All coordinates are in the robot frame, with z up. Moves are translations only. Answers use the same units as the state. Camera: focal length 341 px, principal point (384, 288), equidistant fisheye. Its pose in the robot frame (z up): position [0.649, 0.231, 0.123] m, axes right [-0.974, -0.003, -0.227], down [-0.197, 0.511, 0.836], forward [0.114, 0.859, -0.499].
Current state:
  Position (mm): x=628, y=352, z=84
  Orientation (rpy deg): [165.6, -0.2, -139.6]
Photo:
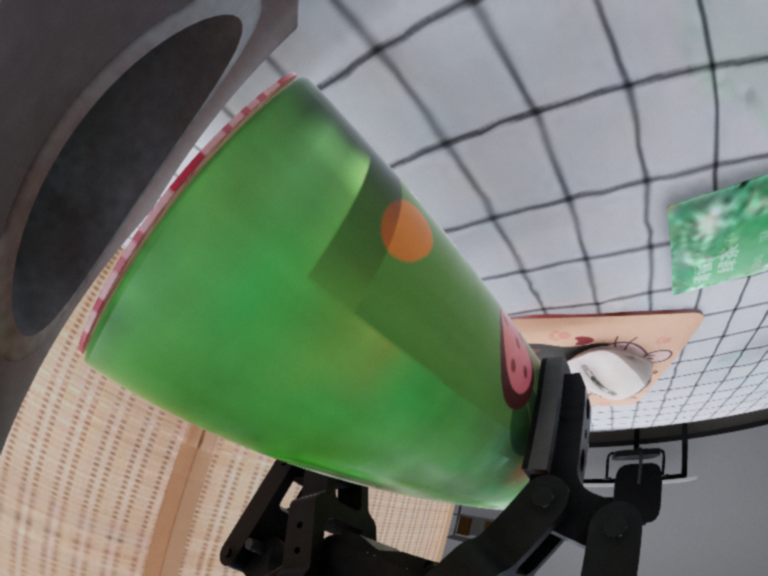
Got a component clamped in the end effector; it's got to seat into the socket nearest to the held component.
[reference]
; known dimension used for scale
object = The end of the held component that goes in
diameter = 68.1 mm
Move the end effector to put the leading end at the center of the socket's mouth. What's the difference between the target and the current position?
x=8, y=-9, z=1
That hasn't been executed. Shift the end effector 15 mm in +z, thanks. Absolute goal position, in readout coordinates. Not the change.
x=628, y=352, z=99
